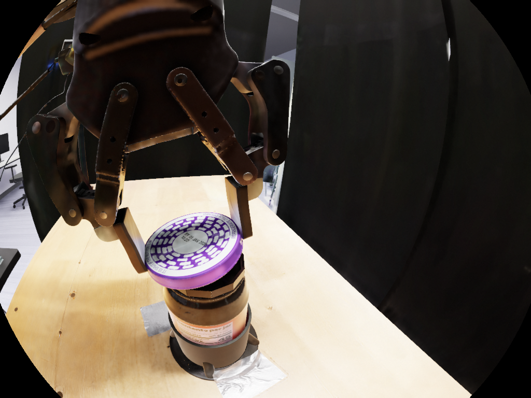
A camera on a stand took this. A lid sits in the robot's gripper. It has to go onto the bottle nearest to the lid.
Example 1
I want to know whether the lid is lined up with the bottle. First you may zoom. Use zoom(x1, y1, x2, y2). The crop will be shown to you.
zoom(90, 170, 290, 370)
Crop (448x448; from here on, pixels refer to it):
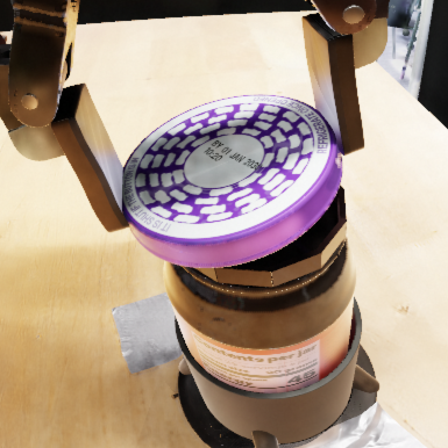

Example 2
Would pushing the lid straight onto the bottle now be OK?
No. Swing the lid's upper end 12° to the right, pivoting on its lower end. Move the lid 6.8 mm to the right and 4.5 mm away from the viewer. Then push it straight on.
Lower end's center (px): (230, 177)
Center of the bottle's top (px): (254, 200)
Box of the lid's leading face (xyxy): [127, 113, 343, 269]
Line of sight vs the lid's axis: 52°
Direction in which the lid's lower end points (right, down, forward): [0.08, 0.88, 0.47]
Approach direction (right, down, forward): [-0.12, 0.91, 0.39]
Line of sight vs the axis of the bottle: 49°

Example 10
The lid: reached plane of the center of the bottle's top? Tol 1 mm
No
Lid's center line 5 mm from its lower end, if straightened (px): (229, 164)
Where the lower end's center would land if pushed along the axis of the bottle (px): (234, 210)
